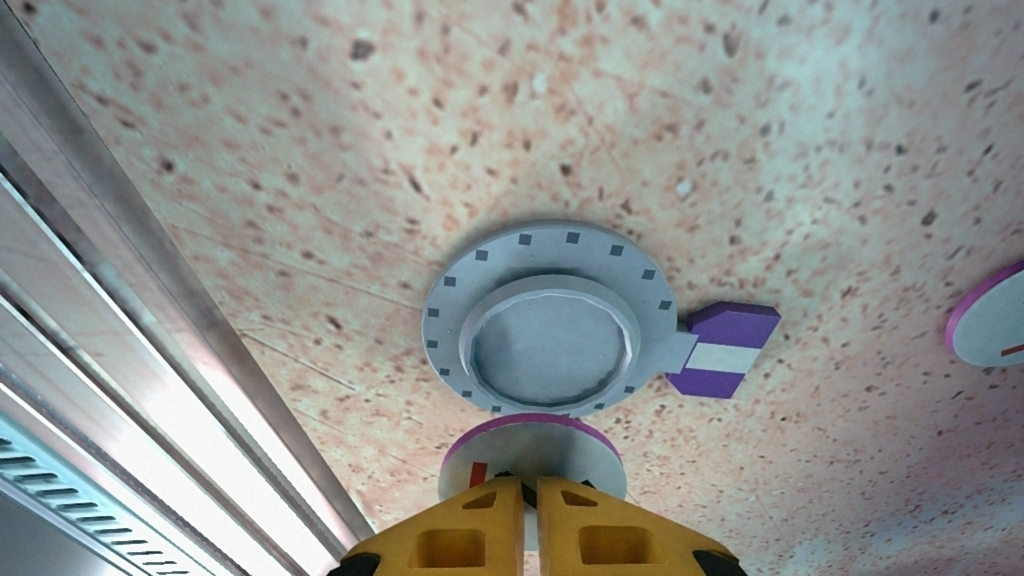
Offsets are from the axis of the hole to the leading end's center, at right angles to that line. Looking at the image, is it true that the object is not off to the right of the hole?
Yes
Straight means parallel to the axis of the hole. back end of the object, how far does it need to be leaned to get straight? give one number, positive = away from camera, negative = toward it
+8°
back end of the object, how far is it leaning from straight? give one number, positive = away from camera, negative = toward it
-8°
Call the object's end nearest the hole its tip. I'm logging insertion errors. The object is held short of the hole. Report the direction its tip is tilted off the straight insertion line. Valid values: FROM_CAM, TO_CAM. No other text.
FROM_CAM
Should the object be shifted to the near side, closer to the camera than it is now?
Yes
